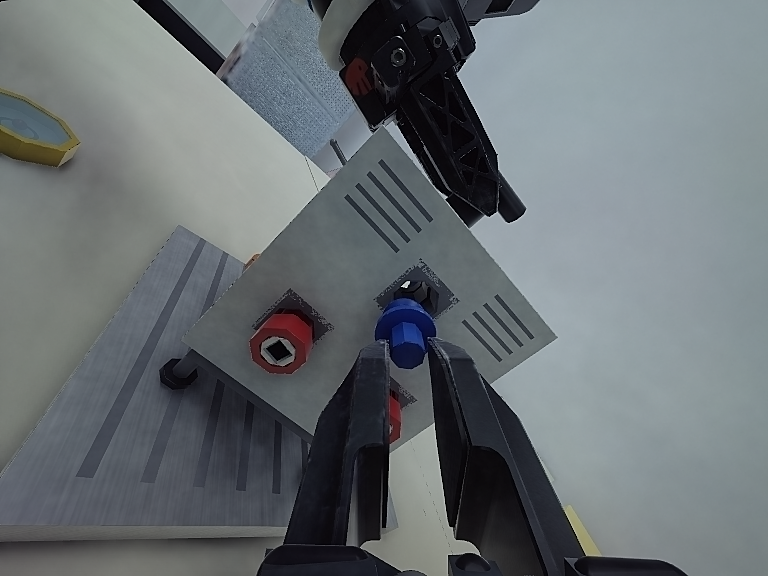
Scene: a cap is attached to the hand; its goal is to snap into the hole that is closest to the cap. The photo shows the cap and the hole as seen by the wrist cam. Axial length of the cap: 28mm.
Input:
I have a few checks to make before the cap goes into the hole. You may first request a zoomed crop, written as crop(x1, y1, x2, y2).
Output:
crop(340, 260, 460, 380)
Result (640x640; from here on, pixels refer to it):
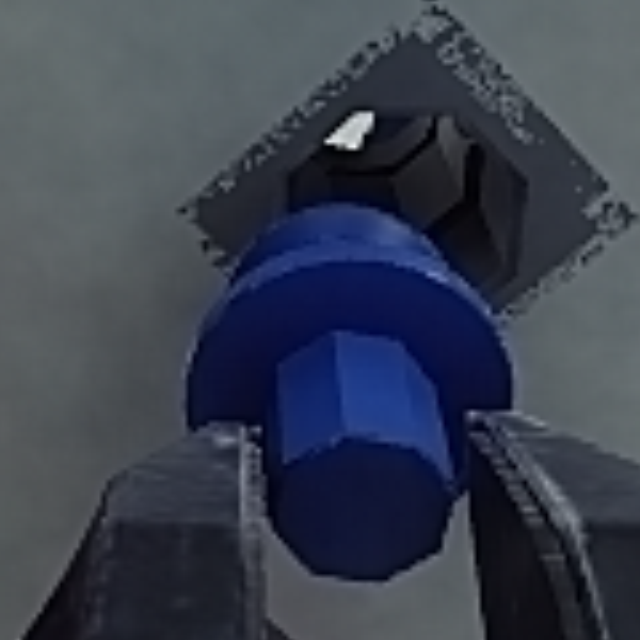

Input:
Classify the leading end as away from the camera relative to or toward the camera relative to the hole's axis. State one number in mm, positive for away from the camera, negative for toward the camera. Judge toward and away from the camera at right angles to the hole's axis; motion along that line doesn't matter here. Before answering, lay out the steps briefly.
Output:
Leading end at [336, 297], hole at [397, 223]
Gap along the axis ≈ 7.6 mm
Pushed straight in, it lands at [329, 257]
Its miss has a component of 18.6 px away from the camera
Scale that way ≈ 10.93 px/mm
Offset = 18.6 / 10.93 = 1.7 mm
Answer: 1.7

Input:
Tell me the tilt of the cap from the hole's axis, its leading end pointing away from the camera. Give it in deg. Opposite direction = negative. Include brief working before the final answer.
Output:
If it were straight, the cap would be seen about 27° from end-on
It's seen about 28° from end-on
Its rear end leans 28 - 27 = 1° away from the camera, so its leading end points toward the camera
Answer: -1
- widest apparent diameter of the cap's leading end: 217 px
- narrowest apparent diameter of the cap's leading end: 190 px
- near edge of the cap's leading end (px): [313, 201]
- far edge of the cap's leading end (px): [357, 388]
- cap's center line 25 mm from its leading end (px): [359, 483]
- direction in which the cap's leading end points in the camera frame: [0.00, -0.38, 0.92]
